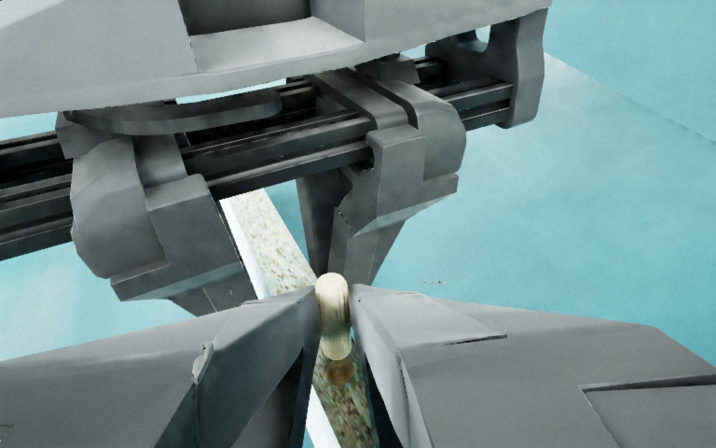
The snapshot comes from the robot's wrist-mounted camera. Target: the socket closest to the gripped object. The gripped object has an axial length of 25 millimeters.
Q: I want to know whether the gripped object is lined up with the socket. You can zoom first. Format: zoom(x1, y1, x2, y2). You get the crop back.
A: zoom(250, 240, 430, 420)
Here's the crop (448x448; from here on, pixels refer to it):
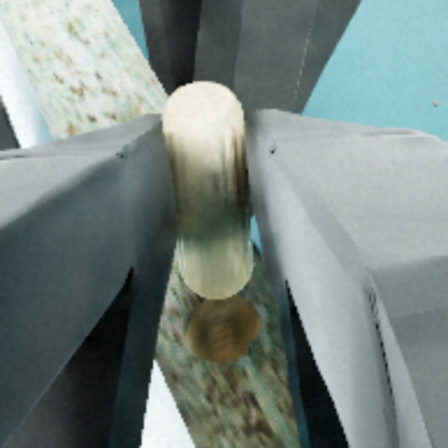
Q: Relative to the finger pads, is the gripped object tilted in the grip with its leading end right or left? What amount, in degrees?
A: 0.0°
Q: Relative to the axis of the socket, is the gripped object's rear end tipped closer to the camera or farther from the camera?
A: farther
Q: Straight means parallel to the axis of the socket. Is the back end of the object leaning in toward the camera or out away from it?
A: away
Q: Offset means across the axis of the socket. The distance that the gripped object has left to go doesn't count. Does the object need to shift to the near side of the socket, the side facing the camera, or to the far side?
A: near
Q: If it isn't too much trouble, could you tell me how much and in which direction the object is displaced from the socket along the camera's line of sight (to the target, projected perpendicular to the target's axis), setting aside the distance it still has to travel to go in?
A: 5.1 mm away from the camera
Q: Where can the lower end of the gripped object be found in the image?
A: (217, 278)
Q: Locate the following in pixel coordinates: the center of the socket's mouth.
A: (223, 326)
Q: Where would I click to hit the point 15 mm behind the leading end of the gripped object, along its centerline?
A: (208, 174)
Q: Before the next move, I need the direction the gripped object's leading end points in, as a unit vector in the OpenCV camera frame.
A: [0.04, 0.85, 0.52]
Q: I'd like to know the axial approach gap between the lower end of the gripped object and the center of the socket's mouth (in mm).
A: 1.3
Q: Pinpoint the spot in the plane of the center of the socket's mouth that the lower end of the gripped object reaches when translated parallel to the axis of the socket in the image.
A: (218, 286)
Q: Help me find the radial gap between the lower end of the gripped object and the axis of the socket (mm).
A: 5.1
